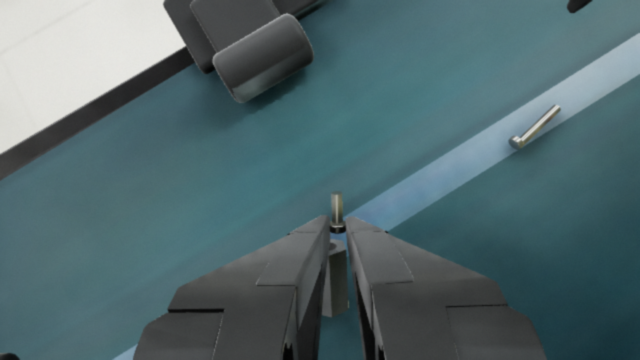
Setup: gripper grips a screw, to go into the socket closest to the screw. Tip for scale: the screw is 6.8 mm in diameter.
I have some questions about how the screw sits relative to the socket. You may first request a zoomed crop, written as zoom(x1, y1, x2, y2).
zoom(270, 160, 400, 290)
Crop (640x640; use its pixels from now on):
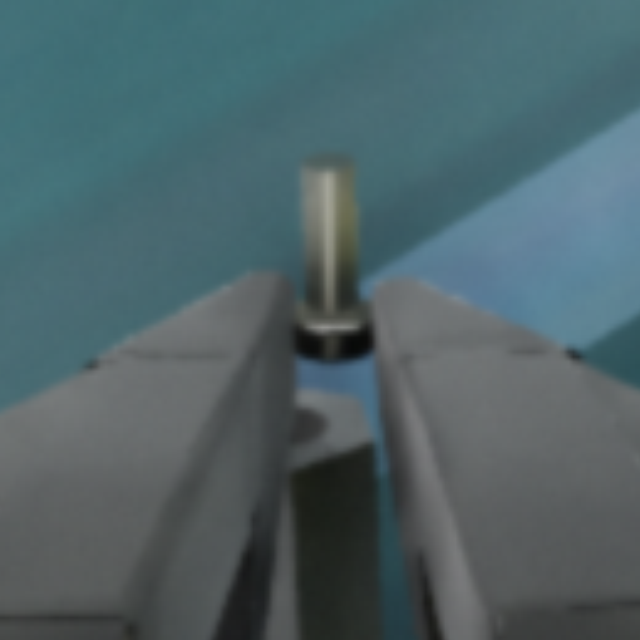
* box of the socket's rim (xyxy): [232, 404, 328, 447]
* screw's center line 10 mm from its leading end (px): [331, 220]
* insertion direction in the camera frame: [0.05, 0.95, 0.30]
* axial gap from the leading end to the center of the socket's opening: 10.3 mm
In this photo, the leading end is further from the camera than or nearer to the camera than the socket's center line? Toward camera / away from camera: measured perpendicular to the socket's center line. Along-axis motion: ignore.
nearer
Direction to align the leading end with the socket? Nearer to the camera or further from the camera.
further
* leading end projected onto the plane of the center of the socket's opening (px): [339, 471]
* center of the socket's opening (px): [280, 425]
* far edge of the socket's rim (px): [279, 404]
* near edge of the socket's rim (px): [280, 447]
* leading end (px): [334, 346]
